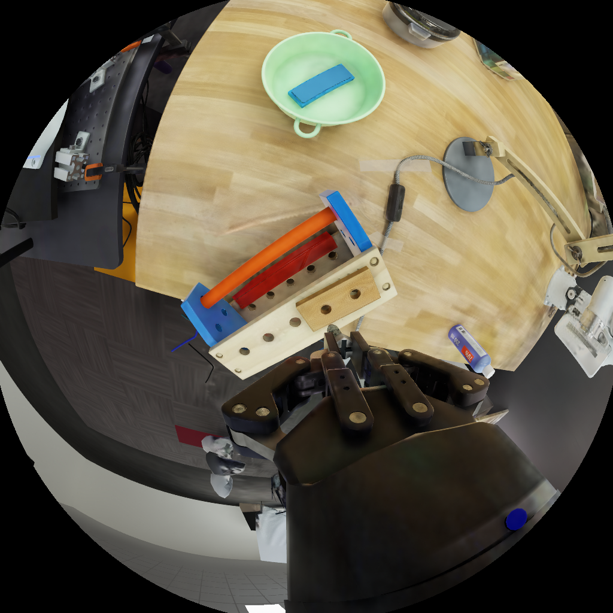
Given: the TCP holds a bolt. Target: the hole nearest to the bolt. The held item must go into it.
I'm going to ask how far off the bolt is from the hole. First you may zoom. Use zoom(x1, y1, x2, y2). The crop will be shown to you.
zoom(280, 280, 380, 380)
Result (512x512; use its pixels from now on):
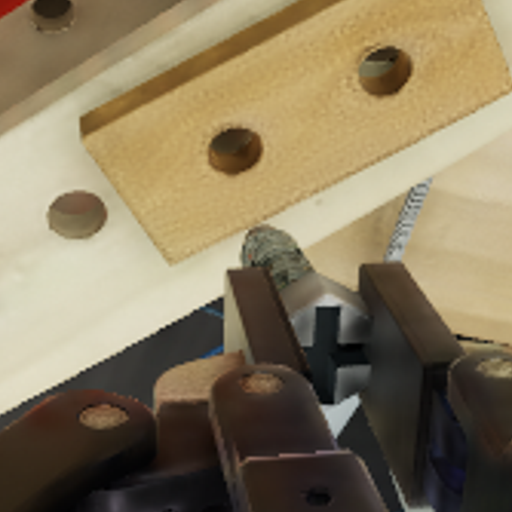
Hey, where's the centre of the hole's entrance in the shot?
[235, 151]
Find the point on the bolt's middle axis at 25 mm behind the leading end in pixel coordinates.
[289, 290]
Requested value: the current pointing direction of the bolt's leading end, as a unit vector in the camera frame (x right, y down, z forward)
[-0.08, -0.24, 0.97]
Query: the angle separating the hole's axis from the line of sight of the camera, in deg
35
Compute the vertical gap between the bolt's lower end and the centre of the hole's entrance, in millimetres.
35.2
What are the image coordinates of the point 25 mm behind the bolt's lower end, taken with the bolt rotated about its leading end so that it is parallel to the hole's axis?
[290, 329]
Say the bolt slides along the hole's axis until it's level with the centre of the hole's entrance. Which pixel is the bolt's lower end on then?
[229, 142]
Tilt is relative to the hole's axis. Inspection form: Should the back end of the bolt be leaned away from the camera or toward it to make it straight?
The back end should be leaned 18° away from the camera.
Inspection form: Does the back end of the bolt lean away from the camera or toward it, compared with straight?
The back end leans 18° toward the camera.
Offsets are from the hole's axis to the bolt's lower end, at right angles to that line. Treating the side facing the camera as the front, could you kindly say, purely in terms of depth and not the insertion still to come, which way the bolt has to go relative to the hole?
Toward the back
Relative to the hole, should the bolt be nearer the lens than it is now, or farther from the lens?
Farther
